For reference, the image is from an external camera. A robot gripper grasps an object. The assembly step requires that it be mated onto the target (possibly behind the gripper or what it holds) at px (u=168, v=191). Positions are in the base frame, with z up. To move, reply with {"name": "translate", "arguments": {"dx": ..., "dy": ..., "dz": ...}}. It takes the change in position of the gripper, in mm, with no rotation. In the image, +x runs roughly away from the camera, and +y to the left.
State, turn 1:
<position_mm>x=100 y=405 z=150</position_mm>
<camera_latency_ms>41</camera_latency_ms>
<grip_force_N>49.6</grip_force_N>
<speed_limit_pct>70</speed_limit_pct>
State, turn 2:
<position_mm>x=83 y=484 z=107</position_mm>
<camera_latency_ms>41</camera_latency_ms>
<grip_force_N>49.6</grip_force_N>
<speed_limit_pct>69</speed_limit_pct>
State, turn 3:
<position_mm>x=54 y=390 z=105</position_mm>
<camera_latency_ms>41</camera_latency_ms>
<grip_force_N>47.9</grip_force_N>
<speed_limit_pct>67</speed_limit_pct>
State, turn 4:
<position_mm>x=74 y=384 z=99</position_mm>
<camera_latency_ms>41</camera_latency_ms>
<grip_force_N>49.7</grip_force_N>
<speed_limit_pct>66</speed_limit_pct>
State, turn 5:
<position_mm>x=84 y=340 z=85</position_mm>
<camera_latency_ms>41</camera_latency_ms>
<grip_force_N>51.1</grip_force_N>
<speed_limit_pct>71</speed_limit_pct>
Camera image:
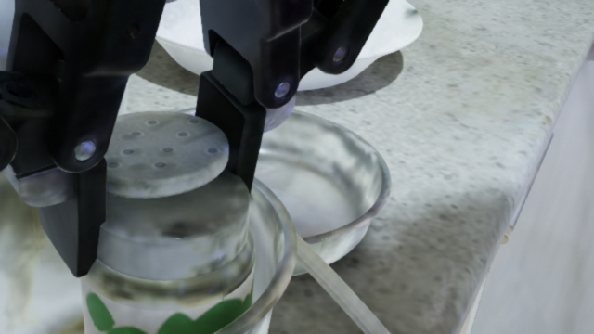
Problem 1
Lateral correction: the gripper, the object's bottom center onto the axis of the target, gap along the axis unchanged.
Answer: {"name": "translate", "arguments": {"dx": -6, "dy": -5, "dz": 0}}

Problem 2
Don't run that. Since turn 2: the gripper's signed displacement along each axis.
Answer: x=1 y=-144 z=-22

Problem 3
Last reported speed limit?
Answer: 71%
